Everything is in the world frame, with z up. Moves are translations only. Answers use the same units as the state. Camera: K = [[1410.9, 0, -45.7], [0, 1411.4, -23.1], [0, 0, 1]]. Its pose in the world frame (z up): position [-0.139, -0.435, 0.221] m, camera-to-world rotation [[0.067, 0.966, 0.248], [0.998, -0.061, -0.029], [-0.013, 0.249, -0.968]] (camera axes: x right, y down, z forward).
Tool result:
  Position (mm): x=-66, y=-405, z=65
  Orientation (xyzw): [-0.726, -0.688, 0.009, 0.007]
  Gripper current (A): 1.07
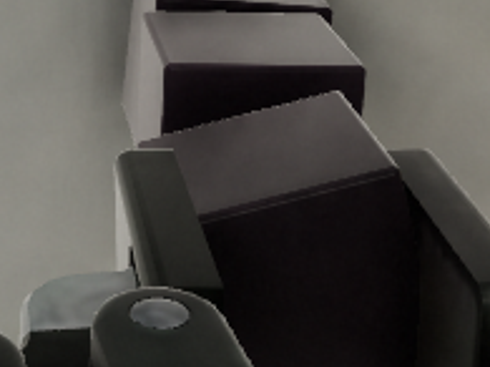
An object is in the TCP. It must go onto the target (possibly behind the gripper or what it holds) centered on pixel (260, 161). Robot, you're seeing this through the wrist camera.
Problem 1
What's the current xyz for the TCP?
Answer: x=-66, y=-405, z=65

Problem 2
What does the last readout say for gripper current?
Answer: 1.07 A

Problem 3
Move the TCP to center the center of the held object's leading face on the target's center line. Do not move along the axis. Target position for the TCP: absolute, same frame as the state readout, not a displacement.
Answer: x=-69, y=-403, z=65
